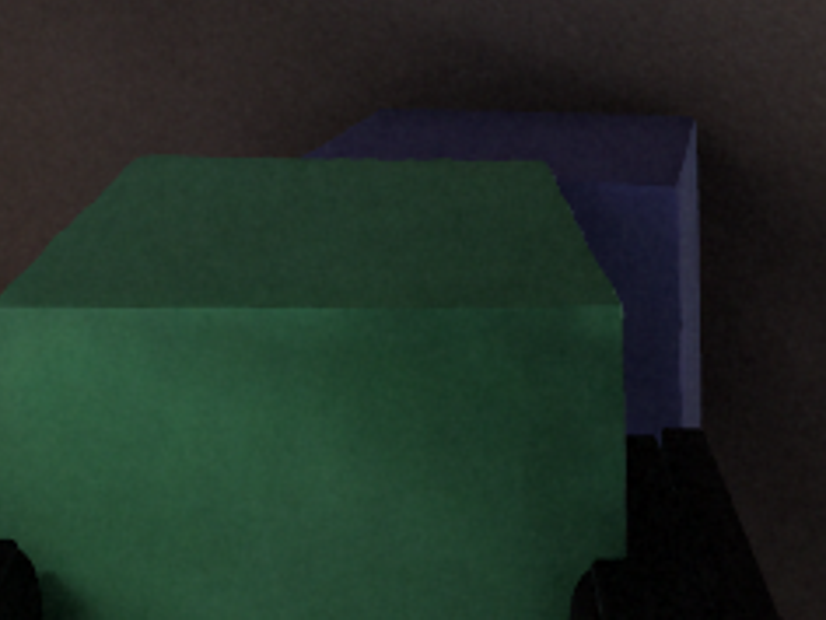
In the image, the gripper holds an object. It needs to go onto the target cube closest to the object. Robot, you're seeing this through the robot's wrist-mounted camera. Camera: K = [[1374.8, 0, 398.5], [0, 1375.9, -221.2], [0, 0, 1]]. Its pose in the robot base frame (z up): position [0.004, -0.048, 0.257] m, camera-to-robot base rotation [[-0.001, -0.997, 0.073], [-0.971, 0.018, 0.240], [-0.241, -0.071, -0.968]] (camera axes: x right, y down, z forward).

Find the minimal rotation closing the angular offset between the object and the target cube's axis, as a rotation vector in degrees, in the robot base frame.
[-13, 2, 0]
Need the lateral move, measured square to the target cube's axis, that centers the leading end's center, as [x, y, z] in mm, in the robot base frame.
[-5.5, -15.7, 0.0]
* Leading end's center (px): (341, 371)
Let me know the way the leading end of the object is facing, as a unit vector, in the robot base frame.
[0.04, 0.23, -0.97]
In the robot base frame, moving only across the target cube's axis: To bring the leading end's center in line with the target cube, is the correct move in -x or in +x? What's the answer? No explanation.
-x
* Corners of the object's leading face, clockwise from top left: (133, 153), (549, 153), (551, 593), (131, 591)
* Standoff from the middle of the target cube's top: 13.5 mm
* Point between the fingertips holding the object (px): (326, 492)
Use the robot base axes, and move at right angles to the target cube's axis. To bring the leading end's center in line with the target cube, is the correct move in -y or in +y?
-y
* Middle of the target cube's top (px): (473, 387)
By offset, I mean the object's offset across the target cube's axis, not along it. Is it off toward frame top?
Yes
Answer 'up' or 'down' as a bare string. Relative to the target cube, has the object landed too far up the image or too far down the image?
up
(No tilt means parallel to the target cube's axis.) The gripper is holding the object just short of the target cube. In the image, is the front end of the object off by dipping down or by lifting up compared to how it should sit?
up
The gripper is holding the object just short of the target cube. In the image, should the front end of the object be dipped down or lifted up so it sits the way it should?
down
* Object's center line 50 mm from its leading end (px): (314, 568)
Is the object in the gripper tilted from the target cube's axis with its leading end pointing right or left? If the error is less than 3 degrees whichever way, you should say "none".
Left
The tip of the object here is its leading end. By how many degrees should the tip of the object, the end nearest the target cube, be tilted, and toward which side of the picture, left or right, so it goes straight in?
13° to the right
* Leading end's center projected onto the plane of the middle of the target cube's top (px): (367, 339)
